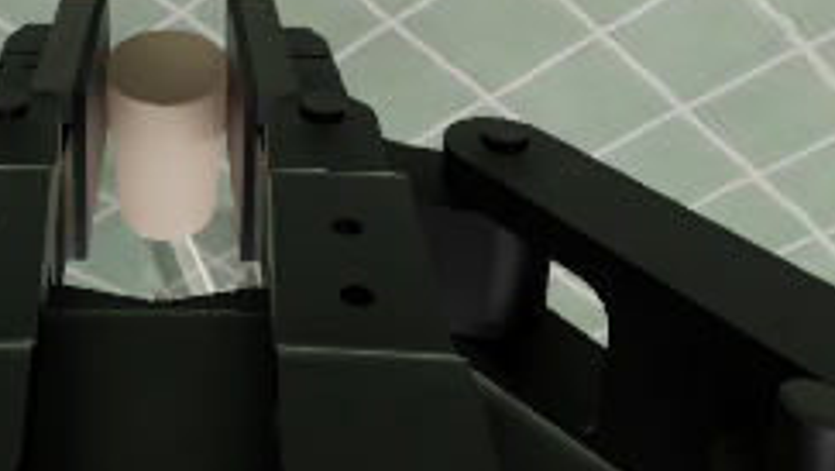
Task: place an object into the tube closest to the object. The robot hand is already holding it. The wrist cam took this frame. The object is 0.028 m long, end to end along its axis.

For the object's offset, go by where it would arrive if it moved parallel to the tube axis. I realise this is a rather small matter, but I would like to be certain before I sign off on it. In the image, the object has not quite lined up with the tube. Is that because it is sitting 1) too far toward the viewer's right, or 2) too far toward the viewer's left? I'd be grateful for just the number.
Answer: 2
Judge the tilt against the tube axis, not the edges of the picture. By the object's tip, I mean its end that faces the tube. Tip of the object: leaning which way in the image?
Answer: Left
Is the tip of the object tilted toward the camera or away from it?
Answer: toward
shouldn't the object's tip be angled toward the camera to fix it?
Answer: no
